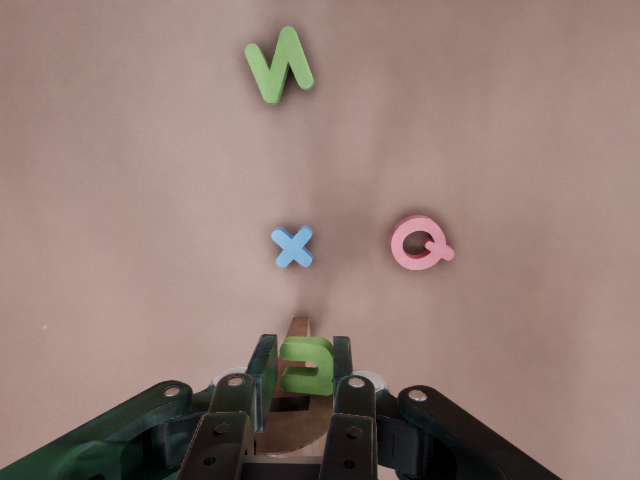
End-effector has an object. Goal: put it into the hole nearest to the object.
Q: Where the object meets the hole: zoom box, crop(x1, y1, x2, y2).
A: crop(170, 280, 360, 470)
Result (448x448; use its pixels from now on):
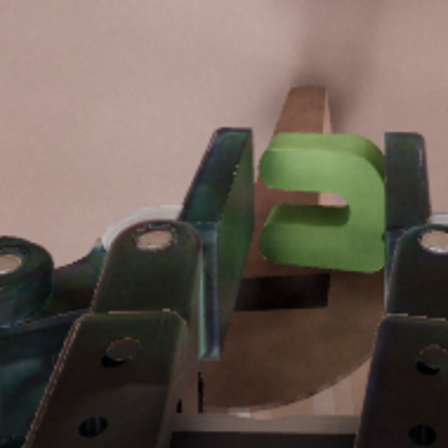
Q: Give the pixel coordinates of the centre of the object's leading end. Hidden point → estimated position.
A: [329, 259]
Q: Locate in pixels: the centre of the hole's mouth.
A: [263, 293]
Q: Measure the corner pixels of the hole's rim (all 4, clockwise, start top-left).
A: [203, 279], [330, 273], [326, 307], [192, 314]
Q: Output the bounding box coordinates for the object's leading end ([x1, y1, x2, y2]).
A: [269, 245, 388, 274]
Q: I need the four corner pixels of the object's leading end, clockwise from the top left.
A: [279, 245], [388, 249], [383, 274], [269, 269]
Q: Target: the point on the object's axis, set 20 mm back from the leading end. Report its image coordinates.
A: [325, 158]
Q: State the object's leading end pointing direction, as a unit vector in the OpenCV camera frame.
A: [0.04, 0.99, 0.12]
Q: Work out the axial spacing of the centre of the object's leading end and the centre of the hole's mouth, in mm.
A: 5.7 mm
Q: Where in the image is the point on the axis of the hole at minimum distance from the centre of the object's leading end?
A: [259, 267]
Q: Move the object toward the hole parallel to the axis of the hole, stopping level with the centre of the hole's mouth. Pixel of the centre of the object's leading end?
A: [332, 284]
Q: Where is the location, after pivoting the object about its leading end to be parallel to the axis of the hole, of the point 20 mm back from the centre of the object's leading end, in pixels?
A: [317, 166]
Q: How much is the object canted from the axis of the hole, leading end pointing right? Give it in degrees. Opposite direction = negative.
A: -4.8
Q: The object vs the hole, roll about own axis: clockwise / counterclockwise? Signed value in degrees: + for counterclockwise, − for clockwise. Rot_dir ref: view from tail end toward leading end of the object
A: -4.8
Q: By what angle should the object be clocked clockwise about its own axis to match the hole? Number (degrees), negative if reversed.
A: -4.8
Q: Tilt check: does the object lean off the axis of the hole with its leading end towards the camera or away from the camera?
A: towards
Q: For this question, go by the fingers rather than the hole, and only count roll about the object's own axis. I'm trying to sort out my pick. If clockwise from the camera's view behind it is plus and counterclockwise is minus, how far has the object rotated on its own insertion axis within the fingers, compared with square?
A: 7.4°
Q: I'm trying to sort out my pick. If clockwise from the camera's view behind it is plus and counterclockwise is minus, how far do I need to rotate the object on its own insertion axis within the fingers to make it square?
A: -7.4°
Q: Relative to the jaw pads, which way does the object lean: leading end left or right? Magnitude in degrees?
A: right, 2.6°
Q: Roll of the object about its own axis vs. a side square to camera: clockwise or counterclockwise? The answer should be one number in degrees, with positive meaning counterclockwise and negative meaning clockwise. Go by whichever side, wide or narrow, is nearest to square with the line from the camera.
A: -11.3
